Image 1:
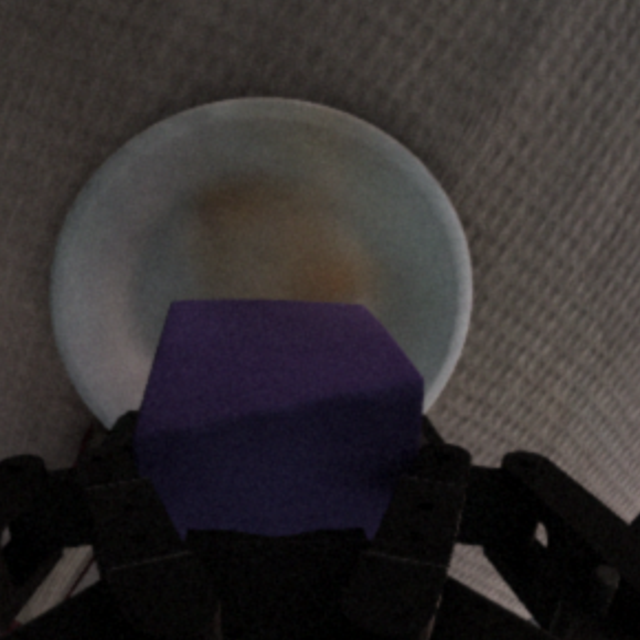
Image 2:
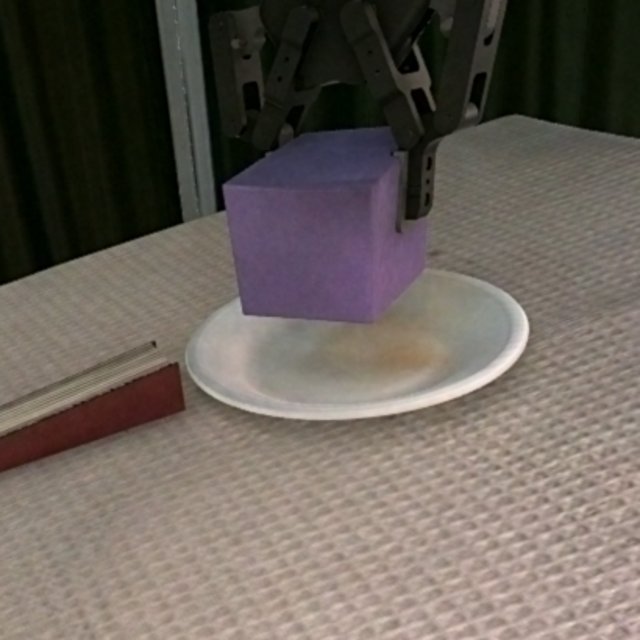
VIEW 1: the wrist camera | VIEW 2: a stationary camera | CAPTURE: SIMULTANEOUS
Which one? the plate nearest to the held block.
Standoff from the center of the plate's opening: 29 mm
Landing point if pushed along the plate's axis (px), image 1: (261, 348)
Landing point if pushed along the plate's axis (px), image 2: (337, 342)
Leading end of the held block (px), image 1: (264, 386)
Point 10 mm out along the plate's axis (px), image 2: (343, 316)
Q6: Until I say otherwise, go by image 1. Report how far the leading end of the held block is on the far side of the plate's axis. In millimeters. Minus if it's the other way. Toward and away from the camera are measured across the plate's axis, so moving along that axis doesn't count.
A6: +10
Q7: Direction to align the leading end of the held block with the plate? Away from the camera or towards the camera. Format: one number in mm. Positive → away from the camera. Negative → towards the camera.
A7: -10
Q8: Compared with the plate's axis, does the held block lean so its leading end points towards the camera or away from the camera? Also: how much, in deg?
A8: Towards, 3°
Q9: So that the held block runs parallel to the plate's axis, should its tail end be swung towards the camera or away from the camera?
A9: Towards
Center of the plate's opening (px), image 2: (343, 333)
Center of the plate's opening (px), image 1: (257, 326)
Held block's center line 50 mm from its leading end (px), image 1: (268, 488)
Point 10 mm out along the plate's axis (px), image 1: (258, 337)
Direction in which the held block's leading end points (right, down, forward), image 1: [0.01, -0.52, 0.85]
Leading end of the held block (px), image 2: (335, 292)
